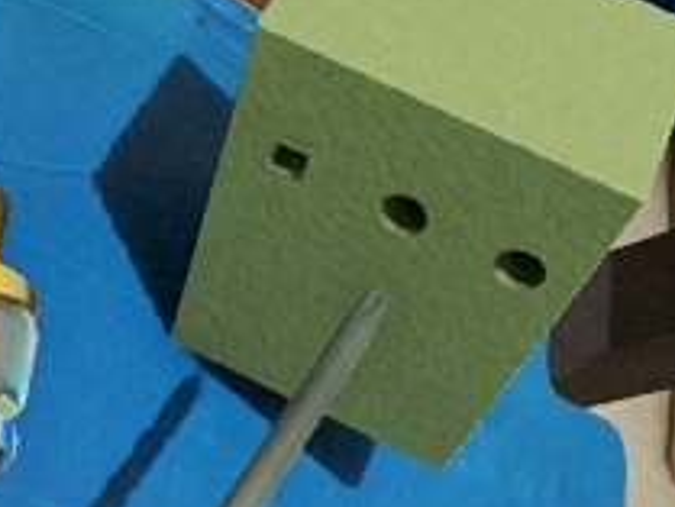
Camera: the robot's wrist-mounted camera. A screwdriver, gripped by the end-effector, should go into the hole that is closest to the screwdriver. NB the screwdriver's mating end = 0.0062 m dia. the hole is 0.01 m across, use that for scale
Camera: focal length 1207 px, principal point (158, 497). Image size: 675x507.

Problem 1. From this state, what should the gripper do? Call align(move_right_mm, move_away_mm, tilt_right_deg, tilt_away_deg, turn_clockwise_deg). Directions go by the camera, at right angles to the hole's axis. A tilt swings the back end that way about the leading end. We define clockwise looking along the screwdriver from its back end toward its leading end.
align(-3.0, -2.3, 5, 1, 0)
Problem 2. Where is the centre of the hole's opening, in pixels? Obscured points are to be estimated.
(402, 215)
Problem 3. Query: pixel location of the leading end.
(383, 289)
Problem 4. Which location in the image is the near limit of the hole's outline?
(411, 197)
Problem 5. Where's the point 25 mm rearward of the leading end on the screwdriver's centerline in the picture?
(324, 380)
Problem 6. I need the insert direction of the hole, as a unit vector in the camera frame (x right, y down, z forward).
[0.42, -0.77, 0.47]
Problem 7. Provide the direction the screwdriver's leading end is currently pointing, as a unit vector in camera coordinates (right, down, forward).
[0.50, -0.72, 0.48]
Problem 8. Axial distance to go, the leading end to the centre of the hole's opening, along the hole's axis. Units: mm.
16 mm
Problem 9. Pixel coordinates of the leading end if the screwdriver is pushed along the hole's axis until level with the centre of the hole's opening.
(412, 230)
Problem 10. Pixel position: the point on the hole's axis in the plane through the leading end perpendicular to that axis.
(372, 274)
